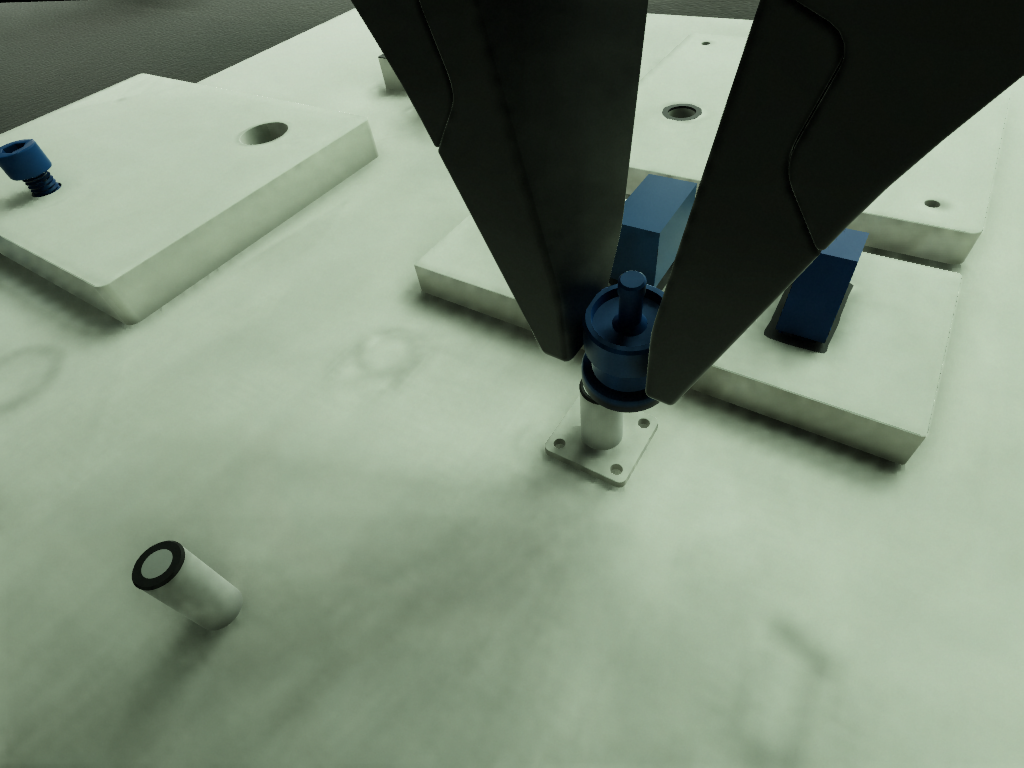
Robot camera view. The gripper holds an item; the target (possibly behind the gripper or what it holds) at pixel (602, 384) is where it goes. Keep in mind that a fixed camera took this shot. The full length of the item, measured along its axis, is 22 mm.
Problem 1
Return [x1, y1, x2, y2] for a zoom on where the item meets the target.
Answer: [440, 230, 750, 540]
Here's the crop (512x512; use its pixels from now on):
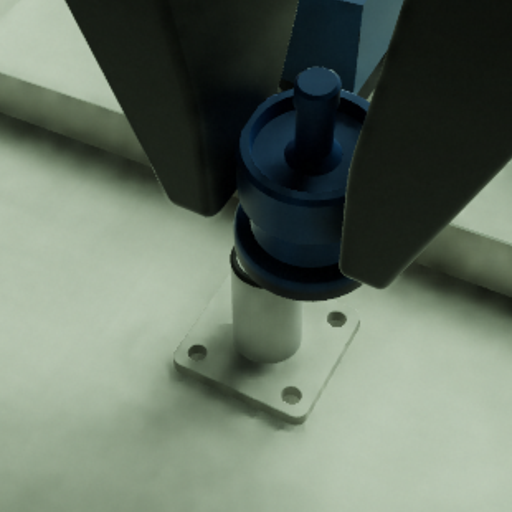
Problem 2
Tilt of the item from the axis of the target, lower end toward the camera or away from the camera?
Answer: Away
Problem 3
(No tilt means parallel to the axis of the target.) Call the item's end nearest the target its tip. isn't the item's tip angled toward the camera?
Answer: no
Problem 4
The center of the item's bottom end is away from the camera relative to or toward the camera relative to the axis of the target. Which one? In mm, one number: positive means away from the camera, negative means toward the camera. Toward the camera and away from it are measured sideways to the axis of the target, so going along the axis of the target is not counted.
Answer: -5
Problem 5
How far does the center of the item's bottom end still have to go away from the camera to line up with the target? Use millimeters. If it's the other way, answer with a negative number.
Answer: 5
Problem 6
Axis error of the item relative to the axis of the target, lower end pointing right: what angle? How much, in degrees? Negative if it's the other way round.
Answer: 1
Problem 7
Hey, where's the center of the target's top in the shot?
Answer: [268, 255]
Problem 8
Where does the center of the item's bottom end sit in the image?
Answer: [308, 240]
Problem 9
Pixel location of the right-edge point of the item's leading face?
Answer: [384, 243]
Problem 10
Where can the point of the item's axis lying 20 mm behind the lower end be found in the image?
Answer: [316, 100]
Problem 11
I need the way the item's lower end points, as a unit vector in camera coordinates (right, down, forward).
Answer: [0.14, 0.55, 0.83]
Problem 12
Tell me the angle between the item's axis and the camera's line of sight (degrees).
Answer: 34°
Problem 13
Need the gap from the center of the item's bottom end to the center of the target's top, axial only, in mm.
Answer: 9 mm
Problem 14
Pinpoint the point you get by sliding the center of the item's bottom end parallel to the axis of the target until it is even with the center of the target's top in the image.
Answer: [304, 295]
